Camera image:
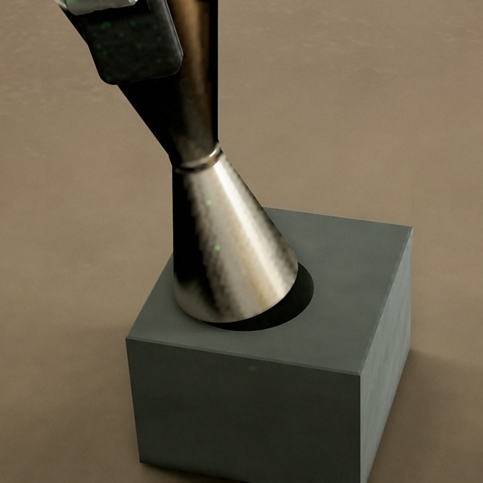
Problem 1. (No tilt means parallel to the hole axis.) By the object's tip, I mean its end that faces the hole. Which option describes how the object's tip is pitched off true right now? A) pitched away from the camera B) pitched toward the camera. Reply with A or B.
A
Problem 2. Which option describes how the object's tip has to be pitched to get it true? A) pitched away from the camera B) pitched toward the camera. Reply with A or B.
B
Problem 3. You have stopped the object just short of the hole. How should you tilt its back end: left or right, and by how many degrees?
Right, 11°
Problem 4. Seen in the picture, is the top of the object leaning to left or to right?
left
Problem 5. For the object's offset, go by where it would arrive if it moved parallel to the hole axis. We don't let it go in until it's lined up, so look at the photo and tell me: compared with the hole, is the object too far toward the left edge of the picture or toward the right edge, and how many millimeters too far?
Toward the left edge, 3.4 mm
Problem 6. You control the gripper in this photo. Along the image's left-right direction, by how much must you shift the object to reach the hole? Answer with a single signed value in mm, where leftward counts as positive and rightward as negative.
-3.4 mm
